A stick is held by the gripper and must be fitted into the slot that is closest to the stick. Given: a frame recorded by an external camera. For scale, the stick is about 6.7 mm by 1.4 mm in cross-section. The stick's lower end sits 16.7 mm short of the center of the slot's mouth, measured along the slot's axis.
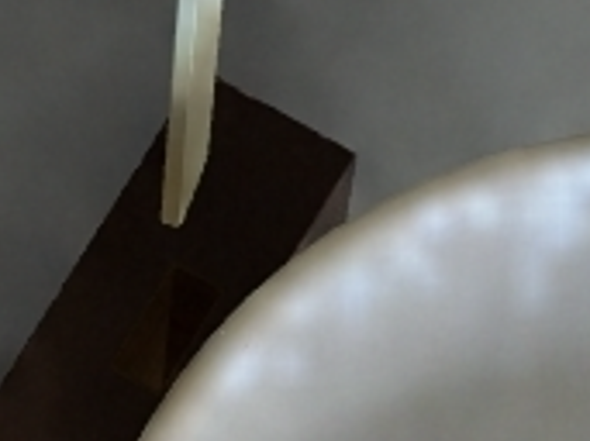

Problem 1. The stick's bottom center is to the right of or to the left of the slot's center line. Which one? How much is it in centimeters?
right, 0.03 cm
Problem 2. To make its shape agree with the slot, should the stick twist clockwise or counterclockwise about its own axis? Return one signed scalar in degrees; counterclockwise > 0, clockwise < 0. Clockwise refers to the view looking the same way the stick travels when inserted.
-10
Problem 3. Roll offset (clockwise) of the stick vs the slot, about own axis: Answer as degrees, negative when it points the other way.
-10
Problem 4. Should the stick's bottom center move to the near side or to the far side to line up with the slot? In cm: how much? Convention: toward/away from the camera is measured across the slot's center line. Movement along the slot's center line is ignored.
near side, 0.52 cm
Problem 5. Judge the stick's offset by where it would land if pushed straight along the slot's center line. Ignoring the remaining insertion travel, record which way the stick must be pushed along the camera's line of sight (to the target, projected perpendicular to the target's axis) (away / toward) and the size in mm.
Toward, 5.2 mm
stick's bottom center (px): (183, 193)
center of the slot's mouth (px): (167, 328)
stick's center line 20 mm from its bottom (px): (192, 100)
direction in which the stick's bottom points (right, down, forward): [0.04, 0.35, 0.93]
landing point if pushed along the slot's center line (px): (177, 265)
